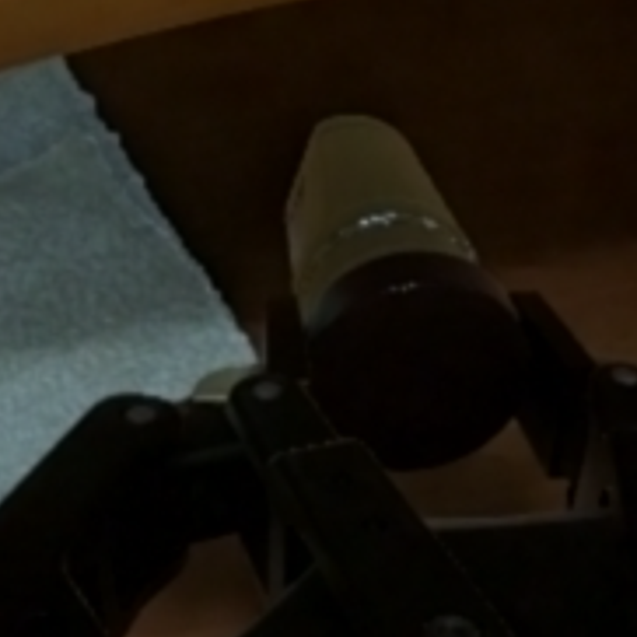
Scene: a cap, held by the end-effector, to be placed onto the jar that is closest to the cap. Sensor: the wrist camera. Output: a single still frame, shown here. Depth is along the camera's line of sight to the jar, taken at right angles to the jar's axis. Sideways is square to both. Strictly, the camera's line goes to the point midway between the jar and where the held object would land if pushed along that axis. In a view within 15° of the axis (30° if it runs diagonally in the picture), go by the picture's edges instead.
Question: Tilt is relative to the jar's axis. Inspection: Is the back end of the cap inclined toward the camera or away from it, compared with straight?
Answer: The back end is inclined 3° away from the camera.
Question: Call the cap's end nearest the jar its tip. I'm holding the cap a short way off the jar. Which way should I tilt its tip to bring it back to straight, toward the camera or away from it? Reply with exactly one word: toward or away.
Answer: away
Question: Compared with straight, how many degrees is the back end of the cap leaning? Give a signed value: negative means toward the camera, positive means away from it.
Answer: +3°
